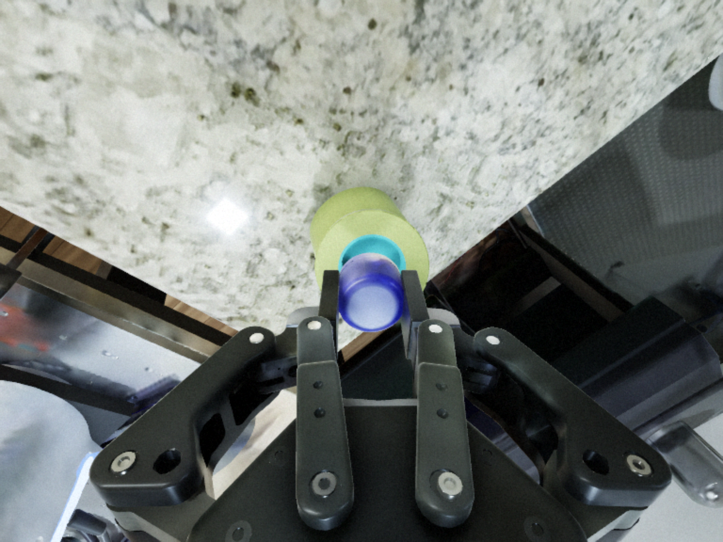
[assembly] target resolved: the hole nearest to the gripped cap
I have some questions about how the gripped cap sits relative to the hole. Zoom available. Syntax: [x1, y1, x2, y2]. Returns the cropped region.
[300, 200, 430, 330]
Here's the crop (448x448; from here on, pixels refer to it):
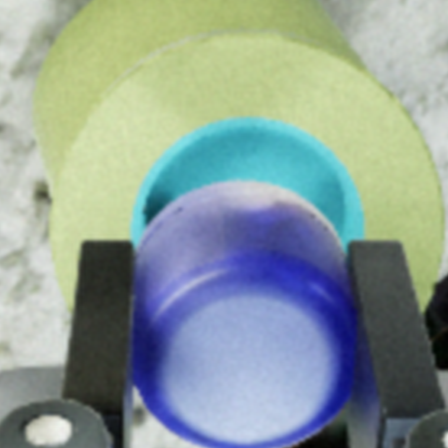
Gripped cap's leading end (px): (238, 279)
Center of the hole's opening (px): (247, 233)
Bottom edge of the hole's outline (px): (247, 337)
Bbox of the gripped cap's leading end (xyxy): [129, 179, 346, 371]
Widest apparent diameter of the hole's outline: 215 px
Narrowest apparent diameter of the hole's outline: 208 px
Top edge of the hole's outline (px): (248, 126)
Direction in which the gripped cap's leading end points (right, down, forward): [-0.03, -0.44, 0.90]
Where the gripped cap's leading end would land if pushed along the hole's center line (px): (233, 235)
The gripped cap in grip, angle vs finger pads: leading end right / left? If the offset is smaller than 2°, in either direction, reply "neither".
neither
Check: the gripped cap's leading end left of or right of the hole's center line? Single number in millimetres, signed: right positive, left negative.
-2
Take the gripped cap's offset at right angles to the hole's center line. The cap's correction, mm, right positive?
2 mm
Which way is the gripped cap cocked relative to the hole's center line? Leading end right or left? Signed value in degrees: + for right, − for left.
-1
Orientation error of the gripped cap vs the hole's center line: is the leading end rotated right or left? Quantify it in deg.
Left, 1°
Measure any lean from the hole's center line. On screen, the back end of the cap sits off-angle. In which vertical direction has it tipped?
Down
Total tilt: 14°
